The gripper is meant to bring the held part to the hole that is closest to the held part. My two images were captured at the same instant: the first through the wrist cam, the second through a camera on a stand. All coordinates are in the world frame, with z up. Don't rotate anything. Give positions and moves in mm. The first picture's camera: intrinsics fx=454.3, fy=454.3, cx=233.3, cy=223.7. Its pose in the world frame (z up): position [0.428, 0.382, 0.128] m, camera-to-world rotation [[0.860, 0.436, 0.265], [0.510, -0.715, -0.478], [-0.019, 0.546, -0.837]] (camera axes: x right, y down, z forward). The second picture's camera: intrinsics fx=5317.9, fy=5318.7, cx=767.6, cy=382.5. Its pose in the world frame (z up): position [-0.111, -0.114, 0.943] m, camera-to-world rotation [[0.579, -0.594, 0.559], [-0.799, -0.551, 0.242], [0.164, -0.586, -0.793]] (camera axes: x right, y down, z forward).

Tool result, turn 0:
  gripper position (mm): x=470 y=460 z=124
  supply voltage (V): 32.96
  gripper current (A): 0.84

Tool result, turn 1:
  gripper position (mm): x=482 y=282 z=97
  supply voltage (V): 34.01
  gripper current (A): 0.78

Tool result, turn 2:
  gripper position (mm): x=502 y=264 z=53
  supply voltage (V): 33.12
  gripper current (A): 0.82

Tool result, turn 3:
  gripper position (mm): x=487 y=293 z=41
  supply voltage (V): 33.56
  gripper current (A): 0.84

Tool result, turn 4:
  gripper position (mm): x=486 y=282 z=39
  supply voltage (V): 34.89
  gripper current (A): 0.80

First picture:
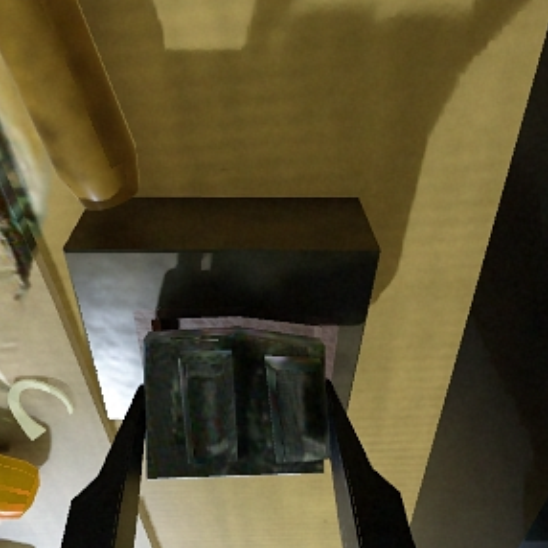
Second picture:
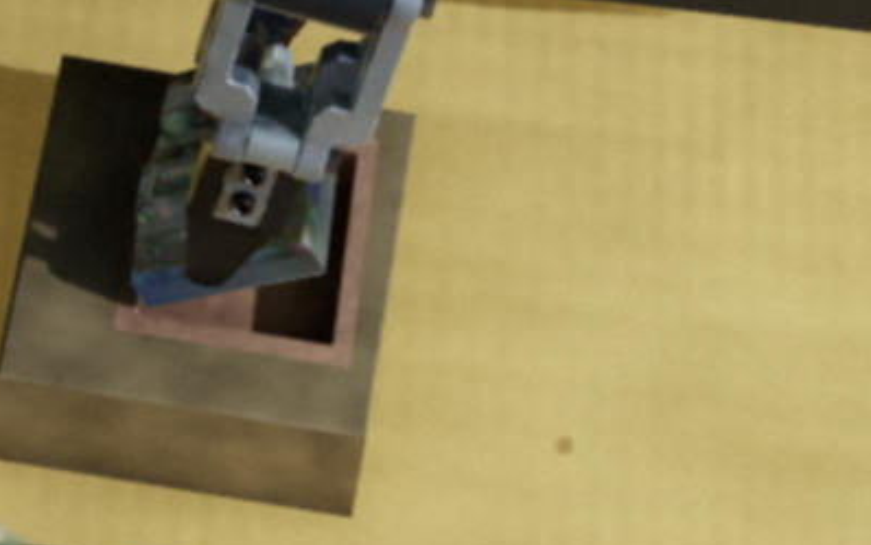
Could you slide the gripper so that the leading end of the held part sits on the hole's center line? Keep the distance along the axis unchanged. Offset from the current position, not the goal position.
x=0 y=0 z=0

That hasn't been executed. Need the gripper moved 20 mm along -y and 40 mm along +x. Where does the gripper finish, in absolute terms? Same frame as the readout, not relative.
x=526 y=262 z=39

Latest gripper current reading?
0.80 A

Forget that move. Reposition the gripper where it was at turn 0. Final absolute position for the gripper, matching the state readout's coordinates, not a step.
x=470 y=460 z=124
